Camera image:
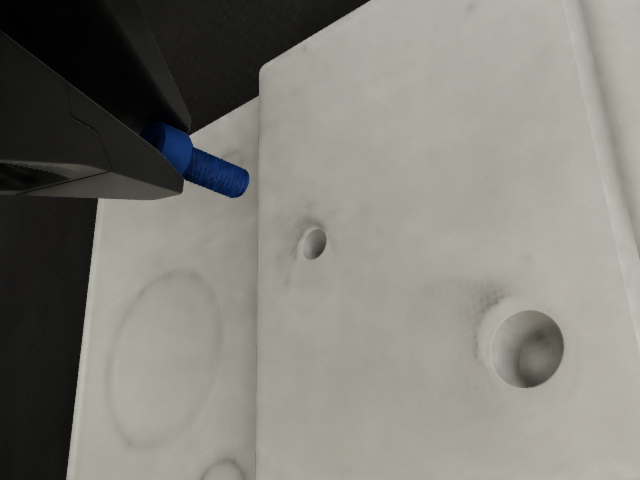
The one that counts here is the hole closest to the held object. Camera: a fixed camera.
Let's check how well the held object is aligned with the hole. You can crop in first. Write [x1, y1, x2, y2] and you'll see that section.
[90, 40, 370, 320]
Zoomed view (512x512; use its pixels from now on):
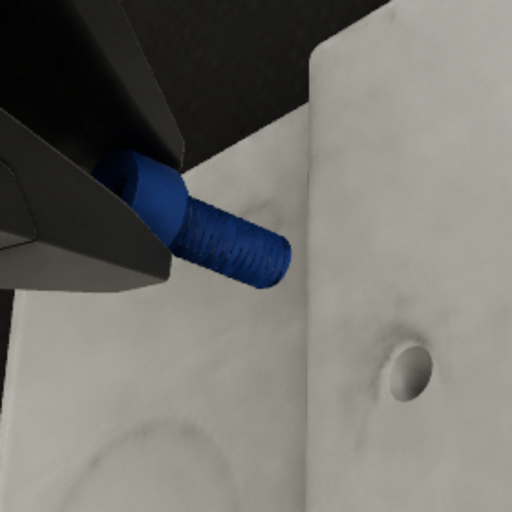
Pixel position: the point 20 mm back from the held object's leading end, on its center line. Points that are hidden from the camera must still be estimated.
[157, 215]
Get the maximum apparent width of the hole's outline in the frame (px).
58 px
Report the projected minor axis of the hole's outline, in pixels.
39 px
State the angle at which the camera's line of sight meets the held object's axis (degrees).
53°
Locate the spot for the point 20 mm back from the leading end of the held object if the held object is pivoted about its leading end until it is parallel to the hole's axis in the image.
[160, 206]
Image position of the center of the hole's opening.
[409, 373]
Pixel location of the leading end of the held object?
[271, 263]
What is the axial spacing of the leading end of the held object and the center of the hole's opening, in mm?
33 mm
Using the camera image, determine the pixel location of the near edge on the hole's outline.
[427, 382]
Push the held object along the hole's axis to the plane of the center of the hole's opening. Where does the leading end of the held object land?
[424, 341]
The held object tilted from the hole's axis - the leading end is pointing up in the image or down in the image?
up
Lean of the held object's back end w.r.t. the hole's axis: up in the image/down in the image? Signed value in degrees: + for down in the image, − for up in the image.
4
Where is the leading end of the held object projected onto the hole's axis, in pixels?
[254, 298]
